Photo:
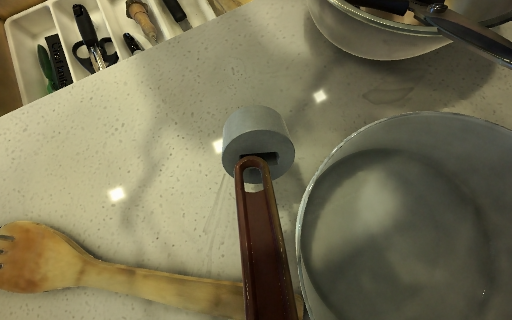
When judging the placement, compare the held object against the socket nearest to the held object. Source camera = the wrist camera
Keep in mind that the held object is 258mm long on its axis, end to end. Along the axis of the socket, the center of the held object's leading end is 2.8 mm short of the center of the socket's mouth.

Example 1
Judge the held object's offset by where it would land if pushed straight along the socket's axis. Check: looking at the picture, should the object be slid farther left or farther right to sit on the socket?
Farther right

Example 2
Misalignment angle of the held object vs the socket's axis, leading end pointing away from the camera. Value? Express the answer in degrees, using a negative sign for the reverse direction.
-14

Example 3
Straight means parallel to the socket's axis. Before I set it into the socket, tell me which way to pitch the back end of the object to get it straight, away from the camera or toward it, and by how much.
Toward the camera by 14°

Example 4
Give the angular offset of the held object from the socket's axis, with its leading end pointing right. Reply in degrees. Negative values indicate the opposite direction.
-1

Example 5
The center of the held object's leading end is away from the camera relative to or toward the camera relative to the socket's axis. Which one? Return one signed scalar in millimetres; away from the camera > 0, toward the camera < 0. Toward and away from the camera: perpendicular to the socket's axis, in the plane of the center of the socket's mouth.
-5.5
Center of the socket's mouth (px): (258, 160)
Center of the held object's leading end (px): (249, 157)
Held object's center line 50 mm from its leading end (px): (261, 246)
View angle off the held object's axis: 56 degrees
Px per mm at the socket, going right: 1.6
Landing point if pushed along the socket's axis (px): (249, 154)
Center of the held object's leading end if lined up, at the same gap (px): (259, 163)
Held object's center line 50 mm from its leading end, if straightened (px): (257, 237)
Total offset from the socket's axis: 7.7 mm
